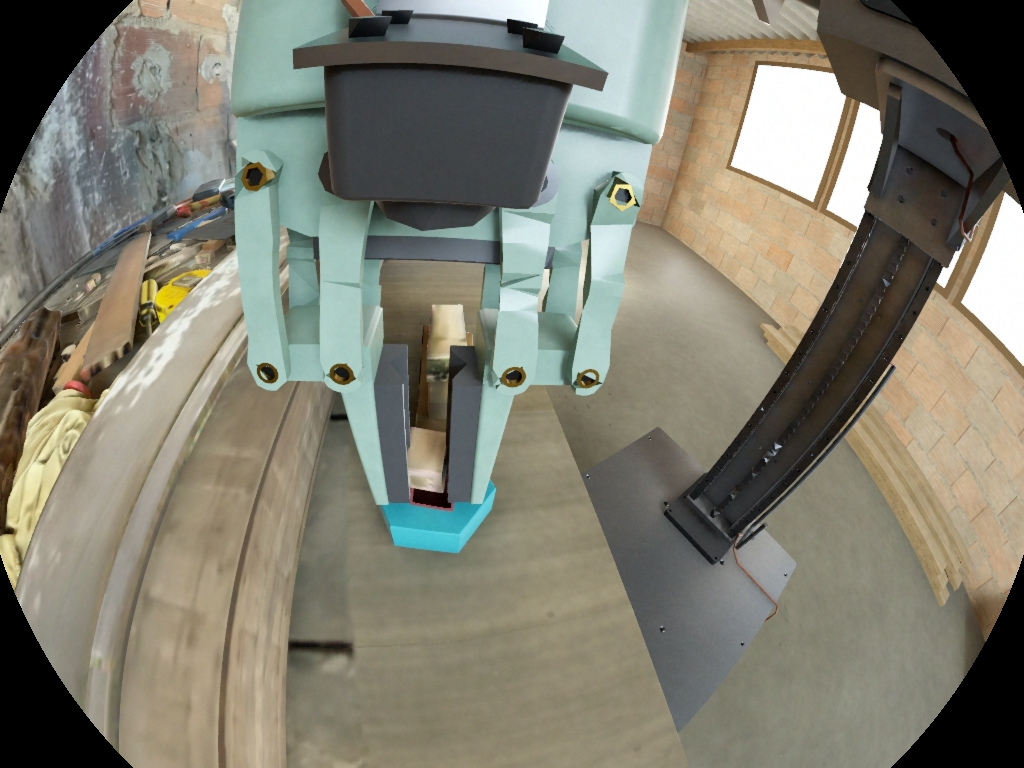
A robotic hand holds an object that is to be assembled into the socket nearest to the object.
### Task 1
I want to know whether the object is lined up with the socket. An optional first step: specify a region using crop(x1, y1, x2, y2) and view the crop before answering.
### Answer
crop(350, 410, 490, 550)
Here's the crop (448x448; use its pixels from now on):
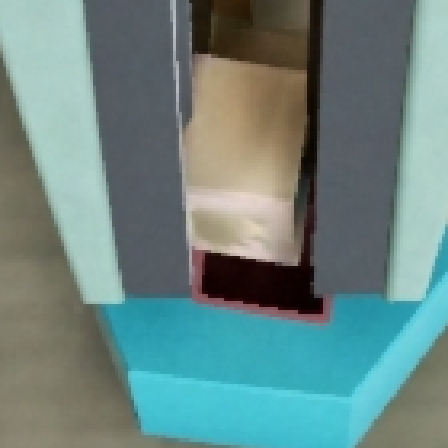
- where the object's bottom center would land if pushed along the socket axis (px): (247, 200)
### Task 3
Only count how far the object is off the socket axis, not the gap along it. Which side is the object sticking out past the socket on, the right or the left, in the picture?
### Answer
left
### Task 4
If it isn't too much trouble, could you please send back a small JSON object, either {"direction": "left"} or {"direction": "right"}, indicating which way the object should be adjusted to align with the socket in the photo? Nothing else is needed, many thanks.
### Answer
{"direction": "right"}
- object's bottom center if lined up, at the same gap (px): (261, 216)
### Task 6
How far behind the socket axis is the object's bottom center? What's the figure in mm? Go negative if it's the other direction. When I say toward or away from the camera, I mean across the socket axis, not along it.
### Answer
4.0
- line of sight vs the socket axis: 33 degrees
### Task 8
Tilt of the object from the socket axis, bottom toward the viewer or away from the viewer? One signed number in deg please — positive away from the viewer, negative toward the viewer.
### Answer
0
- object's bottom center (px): (247, 188)
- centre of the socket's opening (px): (261, 228)
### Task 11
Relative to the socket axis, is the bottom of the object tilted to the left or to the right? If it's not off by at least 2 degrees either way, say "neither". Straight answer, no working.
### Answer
neither
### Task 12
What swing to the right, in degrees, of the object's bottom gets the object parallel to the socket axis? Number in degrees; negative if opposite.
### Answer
0
